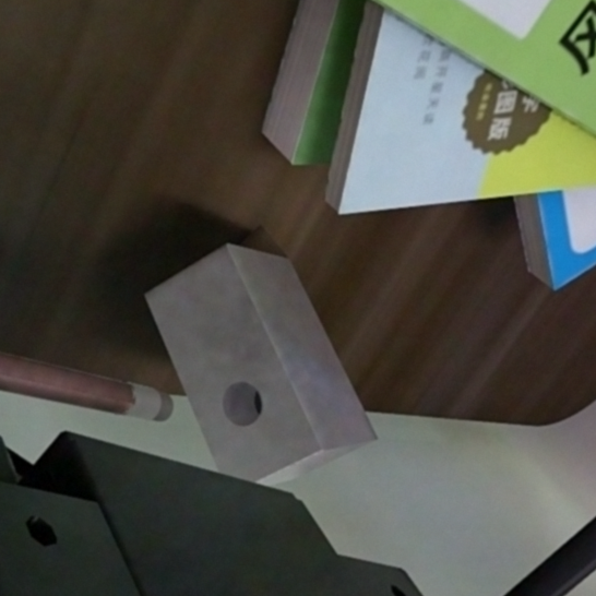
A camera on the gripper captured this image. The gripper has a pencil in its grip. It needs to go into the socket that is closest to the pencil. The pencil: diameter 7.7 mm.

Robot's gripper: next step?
Swing the pencil's rear end 10.4° toward the bottom of the picture and 7.9° toward the viewer, pivoting on its leading end. Shift the pencil 5.2 mm toward the viewer. Then slide it straight in.
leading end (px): (164, 407)
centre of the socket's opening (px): (242, 403)
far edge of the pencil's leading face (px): (153, 408)
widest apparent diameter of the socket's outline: 45 px
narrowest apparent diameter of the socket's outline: 39 px
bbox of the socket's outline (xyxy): [222, 381, 262, 426]
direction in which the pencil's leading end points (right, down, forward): [0.64, 0.29, 0.71]
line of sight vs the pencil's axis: 39.4°
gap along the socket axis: 31.6 mm
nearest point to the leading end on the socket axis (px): (183, 408)
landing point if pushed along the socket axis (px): (224, 403)
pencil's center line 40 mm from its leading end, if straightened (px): (63, 415)
